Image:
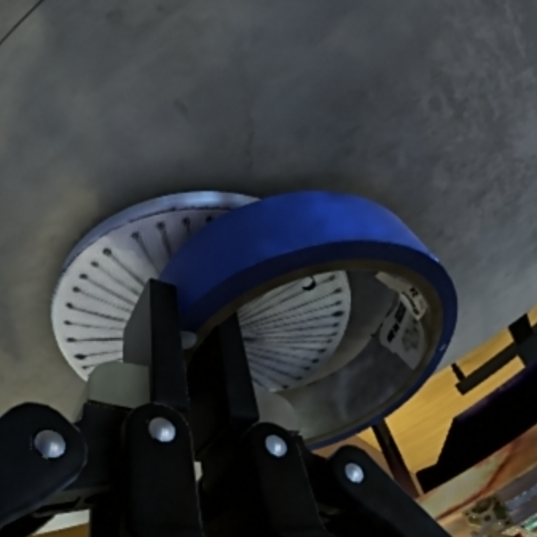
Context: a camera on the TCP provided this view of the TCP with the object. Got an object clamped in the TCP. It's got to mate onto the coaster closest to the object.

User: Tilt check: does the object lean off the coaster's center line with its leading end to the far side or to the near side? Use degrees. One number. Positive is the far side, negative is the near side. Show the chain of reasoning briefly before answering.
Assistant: If it were straight, the object would be seen about 47° from end-on
It's seen about 47° from end-on
Its tail end leans 47 - 47 = 0°
Answer: 0

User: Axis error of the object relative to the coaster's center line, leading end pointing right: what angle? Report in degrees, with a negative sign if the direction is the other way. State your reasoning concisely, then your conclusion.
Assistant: Leading end at [290, 320]
20 mm back along its center line: [308, 365]
If it were straight, that would be at [304, 366]
The difference has a component of 3.9 px right
At about 3.36 px/mm, that's 3.9 / 3.36 = 1.2 mm
Its tail end leans asin(1.2 / 20) = 3° that way, so its leading end points left
Answer: -3

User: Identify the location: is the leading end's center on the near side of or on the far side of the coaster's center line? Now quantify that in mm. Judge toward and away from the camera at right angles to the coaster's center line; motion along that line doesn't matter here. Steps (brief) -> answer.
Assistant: Leading end at [290, 320], coaster at [203, 336]
Gap along the axis ≈ 3.8 mm
Pushed straight on, it lands at [287, 312]
Its miss has a component of 6.9 px to the near side
Scale that way ≈ 2.05 px/mm
Offset = 6.9 / 2.05 = 3.4 mm
Answer: 3.4 mm to the near side

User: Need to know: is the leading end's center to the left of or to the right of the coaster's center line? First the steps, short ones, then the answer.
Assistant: Leading end at [290, 320], coaster at [203, 336]
Gap along the axis ≈ 3.8 mm
Pushed straight on, it lands at [287, 312]
Its miss has a component of 87.6 px right
Scale that way ≈ 2.98 px/mm
Offset = 87.6 / 2.98 = 29.4 mm
Answer: right
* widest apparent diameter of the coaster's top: 301 px
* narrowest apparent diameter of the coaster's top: 215 px
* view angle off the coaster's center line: 47°
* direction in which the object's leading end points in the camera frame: [-0.17, -0.50, 0.85]
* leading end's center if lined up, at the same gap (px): [204, 344]
